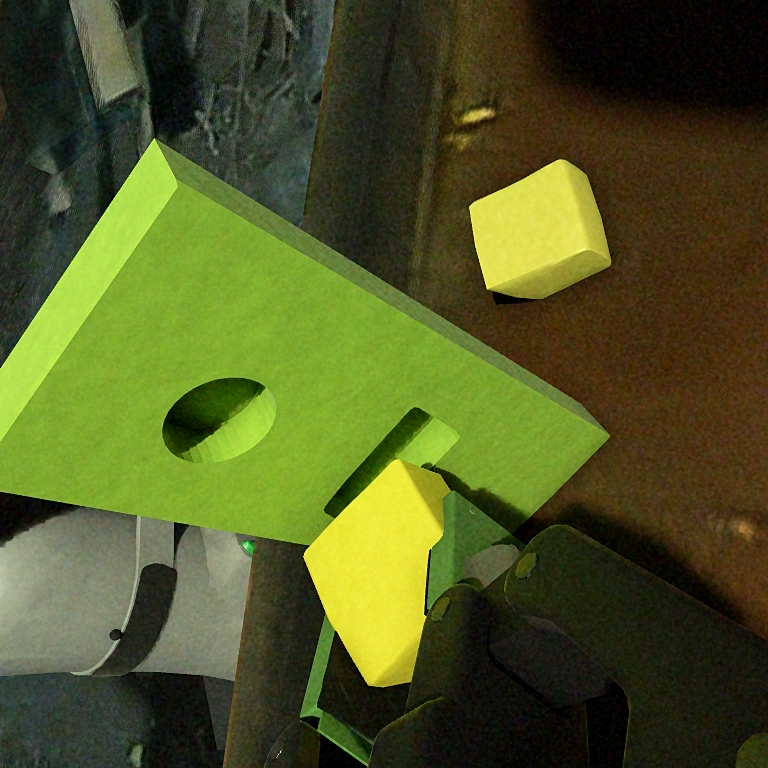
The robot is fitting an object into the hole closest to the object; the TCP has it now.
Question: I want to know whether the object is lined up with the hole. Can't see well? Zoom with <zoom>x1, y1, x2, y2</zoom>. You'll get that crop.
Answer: <zoom>190, 300, 570, 680</zoom>
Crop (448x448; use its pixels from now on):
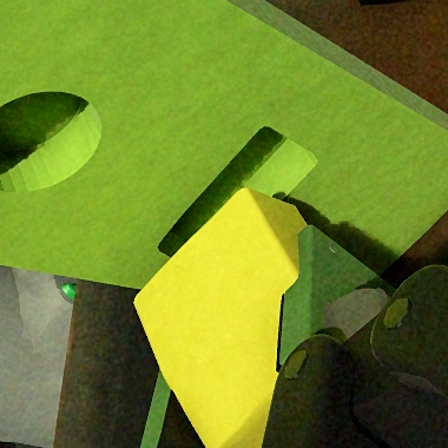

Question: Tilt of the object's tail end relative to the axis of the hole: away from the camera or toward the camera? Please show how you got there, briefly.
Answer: Leading end at [209, 253]
20 mm back along its center line: [256, 338]
If it were straight, that would be at [254, 335]
The difference has a component of 4.1 px away from the camera
At about 2.38 px/mm, that's 4.1 / 2.38 = 1.7 mm
Its tail end leans asin(1.7 / 20) = 5° that way, so its leading end points toward the camera
Final answer: Away

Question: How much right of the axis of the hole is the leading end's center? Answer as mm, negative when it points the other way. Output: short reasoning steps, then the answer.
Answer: Leading end at [209, 253], hole at [234, 205]
Gap along the axis ≈ 8.5 mm
Pushed straight in, it lands at [192, 222]
Its miss has a component of 45.0 px left
Scale that way ≈ 4.81 px/mm
Offset = 45.0 / 4.81 = 9.4 mm
Final answer: -9.4
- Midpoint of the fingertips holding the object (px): [279, 319]
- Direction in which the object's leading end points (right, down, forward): [-0.45, -0.68, 0.58]
